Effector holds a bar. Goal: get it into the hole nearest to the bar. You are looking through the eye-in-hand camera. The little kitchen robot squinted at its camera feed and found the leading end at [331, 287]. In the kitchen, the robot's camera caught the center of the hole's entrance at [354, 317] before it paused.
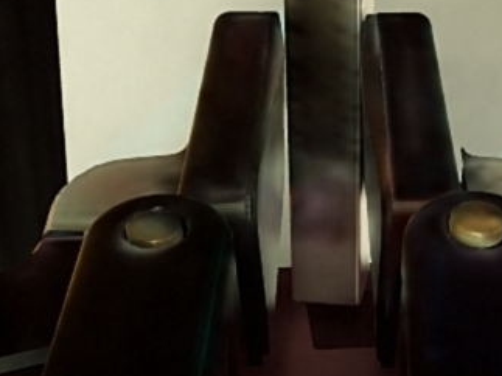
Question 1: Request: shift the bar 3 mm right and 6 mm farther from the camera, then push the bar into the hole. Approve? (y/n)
No. That move goes the wrong way. Roll the bar 14° counterclockwise, as seen from its back end. Move the bar 3 mm right and 6 mm closer to the camera. Then push it straight in.

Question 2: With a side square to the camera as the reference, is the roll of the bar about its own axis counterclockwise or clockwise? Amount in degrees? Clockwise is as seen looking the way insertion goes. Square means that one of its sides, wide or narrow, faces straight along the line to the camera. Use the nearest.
8° clockwise

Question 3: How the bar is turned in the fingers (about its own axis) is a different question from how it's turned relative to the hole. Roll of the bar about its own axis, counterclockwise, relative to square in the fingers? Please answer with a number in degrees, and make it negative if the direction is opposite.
-8

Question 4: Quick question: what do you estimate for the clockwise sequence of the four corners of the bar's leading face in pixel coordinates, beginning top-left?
[305, 266], [369, 270], [360, 309], [291, 304]

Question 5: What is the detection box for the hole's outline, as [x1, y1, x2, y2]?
[304, 288, 410, 350]

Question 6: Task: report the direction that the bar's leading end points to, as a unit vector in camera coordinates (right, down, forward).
[0.00, 0.90, 0.44]

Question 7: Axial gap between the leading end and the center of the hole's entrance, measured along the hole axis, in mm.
1 mm

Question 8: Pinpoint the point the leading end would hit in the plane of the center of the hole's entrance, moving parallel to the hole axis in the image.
[331, 295]

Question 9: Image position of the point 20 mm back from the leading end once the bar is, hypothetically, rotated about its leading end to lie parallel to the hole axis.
[331, 146]
